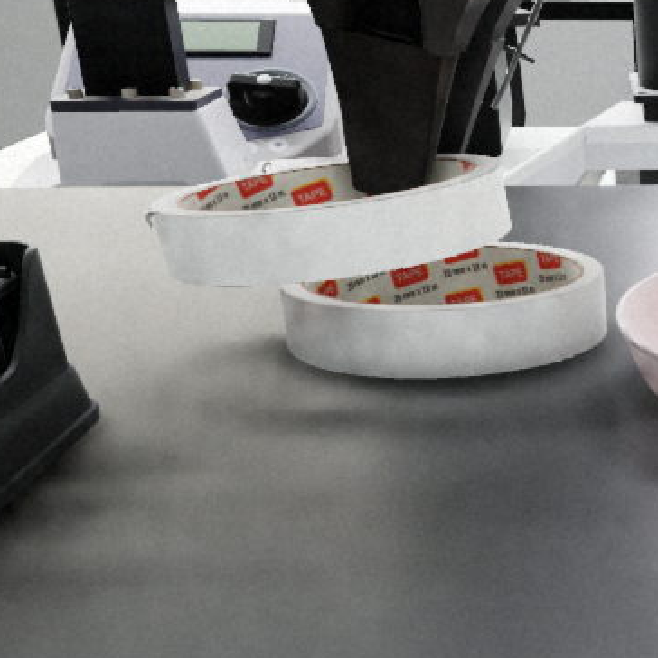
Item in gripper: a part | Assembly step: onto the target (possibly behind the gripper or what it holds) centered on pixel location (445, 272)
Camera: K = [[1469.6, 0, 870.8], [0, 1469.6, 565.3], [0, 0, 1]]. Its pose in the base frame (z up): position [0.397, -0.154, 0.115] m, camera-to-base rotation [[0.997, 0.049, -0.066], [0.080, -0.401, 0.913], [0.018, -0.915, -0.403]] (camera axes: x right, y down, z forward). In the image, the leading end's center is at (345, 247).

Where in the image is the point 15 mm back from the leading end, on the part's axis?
(332, 193)

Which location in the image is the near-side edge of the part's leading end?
(342, 279)

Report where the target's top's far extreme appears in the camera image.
(437, 241)

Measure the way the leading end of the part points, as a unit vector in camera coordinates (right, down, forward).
[0.08, 0.91, 0.41]

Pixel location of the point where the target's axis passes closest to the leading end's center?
(441, 239)

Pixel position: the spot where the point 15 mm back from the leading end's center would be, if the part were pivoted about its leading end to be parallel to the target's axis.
(338, 192)

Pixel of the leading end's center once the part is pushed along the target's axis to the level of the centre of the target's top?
(349, 280)

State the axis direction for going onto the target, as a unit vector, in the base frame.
[0.00, 0.00, -1.00]

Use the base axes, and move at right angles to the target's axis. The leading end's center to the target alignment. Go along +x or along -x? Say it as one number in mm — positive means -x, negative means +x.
-22.6

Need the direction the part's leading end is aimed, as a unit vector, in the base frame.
[0.10, 0.01, -1.00]

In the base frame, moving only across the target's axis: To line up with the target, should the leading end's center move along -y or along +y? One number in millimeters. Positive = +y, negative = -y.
14.4

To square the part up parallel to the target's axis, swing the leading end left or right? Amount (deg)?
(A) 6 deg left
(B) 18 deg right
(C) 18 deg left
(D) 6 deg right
A

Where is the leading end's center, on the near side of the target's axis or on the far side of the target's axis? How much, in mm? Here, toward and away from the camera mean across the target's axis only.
Can't tell exactly from this view: probably between 9.0 mm to the near side and 2.0 mm to the far side. A closer look or another angle would help.
